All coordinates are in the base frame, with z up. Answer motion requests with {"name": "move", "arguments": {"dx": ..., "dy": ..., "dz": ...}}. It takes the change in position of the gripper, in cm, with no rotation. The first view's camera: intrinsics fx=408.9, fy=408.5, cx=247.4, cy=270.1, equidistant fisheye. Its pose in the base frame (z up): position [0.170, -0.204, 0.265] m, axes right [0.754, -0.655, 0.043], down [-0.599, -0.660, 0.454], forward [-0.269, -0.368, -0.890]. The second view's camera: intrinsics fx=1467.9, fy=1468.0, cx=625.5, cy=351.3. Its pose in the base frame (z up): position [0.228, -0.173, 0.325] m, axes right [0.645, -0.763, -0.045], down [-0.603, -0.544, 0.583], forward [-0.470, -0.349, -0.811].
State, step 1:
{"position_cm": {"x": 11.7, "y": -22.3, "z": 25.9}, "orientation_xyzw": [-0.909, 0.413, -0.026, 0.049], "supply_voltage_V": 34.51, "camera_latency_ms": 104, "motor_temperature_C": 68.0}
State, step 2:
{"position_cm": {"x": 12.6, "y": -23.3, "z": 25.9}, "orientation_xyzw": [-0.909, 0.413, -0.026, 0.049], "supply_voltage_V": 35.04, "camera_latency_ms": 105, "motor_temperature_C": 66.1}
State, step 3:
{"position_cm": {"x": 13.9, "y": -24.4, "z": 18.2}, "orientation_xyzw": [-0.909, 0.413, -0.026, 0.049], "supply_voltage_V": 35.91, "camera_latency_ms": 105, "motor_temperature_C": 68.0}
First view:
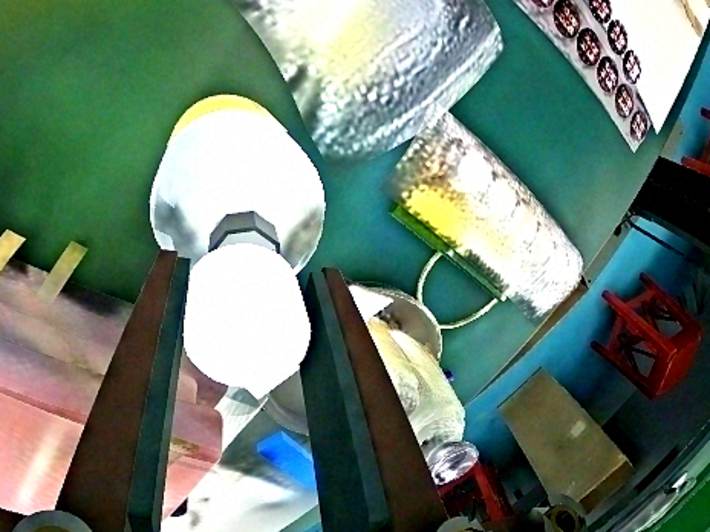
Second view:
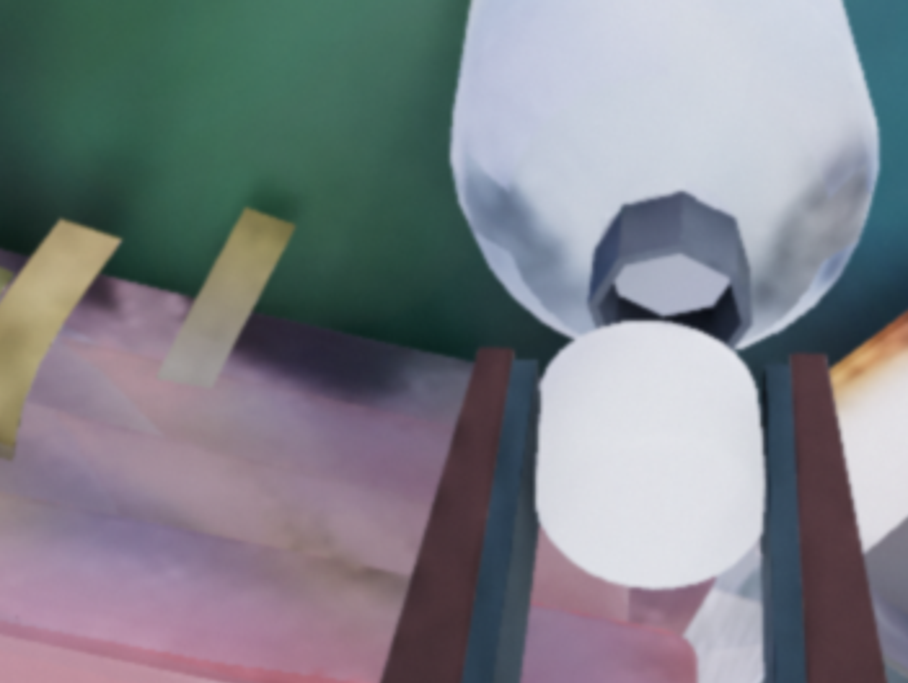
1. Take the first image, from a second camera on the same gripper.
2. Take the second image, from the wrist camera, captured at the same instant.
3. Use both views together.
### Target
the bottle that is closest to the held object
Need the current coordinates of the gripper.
{"x": 13.9, "y": -24.4, "z": 18.2}
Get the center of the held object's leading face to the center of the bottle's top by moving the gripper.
{"name": "move", "arguments": {"dx": -0.1, "dy": -0.4, "dz": -2.5}}
